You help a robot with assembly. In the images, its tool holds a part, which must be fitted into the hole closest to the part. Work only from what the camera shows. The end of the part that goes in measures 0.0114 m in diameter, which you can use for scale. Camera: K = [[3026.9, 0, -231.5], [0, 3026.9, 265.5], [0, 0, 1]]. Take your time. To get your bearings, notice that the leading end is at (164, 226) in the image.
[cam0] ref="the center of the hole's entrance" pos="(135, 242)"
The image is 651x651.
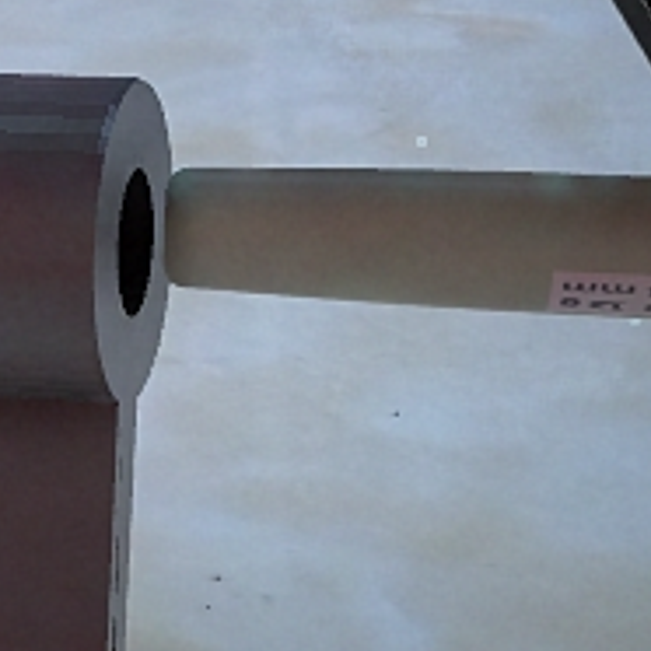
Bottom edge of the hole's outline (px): (132, 317)
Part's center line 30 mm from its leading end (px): (541, 243)
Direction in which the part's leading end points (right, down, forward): [-0.99, -0.05, 0.14]
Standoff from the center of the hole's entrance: 2.7 mm
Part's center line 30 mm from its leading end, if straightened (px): (541, 244)
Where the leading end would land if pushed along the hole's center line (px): (132, 225)
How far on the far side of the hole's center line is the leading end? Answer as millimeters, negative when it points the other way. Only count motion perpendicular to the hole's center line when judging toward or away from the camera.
-1.5
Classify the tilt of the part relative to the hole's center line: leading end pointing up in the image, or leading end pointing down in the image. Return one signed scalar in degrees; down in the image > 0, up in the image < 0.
0.3
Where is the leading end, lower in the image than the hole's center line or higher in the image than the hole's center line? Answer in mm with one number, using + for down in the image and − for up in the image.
-1.4
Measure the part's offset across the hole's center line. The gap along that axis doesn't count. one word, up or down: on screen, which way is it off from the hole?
up
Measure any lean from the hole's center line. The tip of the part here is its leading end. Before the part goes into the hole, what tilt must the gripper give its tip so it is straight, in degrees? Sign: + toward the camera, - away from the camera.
-12.8°
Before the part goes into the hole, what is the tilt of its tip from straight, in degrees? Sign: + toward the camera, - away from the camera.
+12.8°
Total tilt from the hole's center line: 12.8 degrees
